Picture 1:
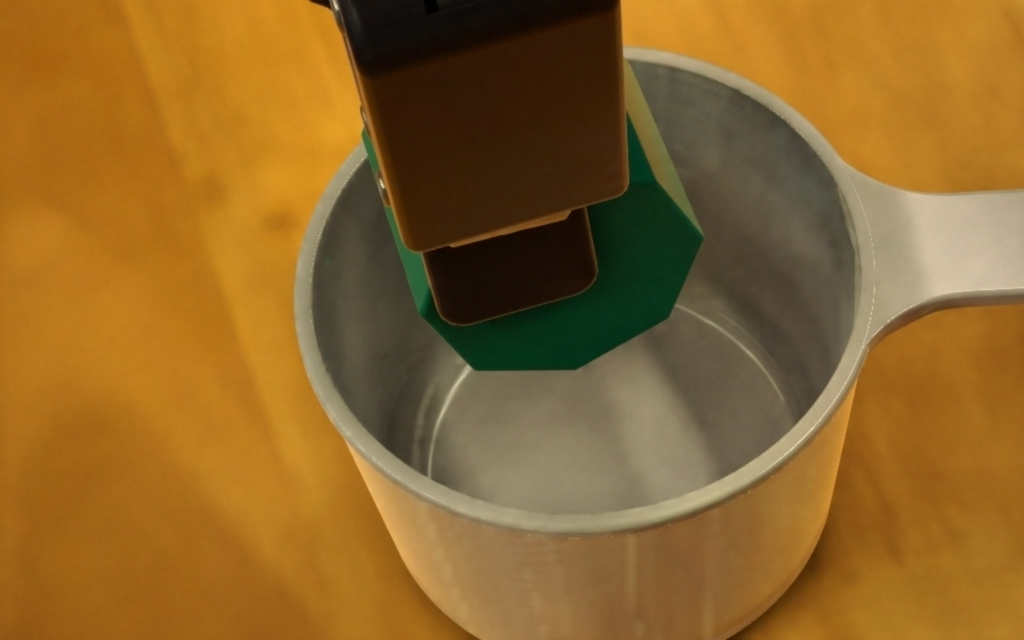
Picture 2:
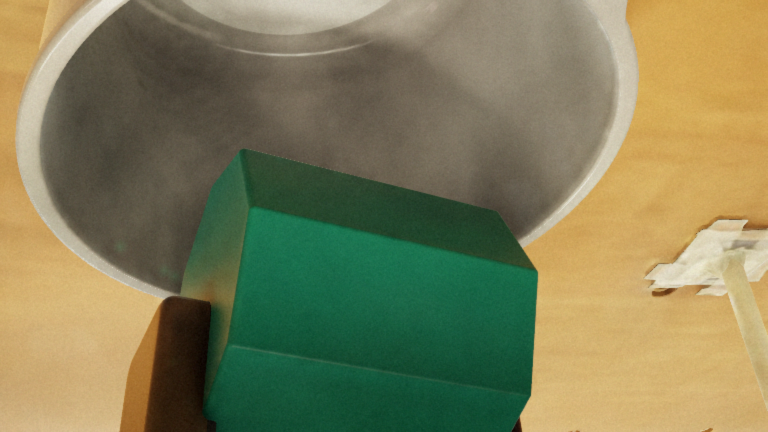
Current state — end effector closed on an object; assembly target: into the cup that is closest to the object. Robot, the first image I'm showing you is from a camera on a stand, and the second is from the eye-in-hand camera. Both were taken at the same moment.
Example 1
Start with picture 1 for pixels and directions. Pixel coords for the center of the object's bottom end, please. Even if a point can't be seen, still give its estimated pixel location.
(586, 254)
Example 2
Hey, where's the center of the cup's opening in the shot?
(584, 272)
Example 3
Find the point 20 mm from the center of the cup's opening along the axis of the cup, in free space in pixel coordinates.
(574, 193)
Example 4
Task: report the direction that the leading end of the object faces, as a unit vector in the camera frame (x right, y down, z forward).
[0.45, 0.51, 0.73]
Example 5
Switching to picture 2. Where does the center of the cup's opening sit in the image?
(341, 165)
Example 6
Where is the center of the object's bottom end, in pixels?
(355, 197)
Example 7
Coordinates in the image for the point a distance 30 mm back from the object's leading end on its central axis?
(330, 414)
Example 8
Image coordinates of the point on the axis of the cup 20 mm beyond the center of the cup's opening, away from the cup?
(363, 284)
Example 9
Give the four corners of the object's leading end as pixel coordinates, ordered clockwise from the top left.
(243, 142), (506, 208), (444, 240), (209, 186)
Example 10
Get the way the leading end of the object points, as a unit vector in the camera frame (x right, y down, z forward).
[0.10, -0.94, 0.33]
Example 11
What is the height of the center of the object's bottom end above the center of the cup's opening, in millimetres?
6.0 mm
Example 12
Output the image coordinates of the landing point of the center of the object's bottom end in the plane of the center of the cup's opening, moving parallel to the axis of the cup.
(349, 164)
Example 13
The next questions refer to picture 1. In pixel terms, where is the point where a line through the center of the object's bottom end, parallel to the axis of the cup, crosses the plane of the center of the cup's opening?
(589, 276)
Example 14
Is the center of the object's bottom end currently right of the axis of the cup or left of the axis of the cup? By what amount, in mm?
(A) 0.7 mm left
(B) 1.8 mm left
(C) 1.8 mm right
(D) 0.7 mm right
D
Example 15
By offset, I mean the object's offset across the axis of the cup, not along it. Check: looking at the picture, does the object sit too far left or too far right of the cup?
Too far right
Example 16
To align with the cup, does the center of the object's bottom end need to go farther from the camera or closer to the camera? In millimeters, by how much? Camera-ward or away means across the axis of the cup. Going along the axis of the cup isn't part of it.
Farther, 0.9 mm
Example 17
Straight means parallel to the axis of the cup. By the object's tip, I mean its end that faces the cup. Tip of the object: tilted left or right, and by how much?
Right by 22°
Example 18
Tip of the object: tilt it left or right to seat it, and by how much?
Left by 22°
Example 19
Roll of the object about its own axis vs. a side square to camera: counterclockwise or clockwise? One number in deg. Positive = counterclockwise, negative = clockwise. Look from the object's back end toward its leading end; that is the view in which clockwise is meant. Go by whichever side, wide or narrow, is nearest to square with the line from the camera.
-14
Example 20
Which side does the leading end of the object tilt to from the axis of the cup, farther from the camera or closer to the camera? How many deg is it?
Closer, 3°
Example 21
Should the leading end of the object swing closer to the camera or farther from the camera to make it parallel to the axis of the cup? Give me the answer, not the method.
Farther
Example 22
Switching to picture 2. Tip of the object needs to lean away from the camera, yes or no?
Yes
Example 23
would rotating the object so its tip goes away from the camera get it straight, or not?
yes
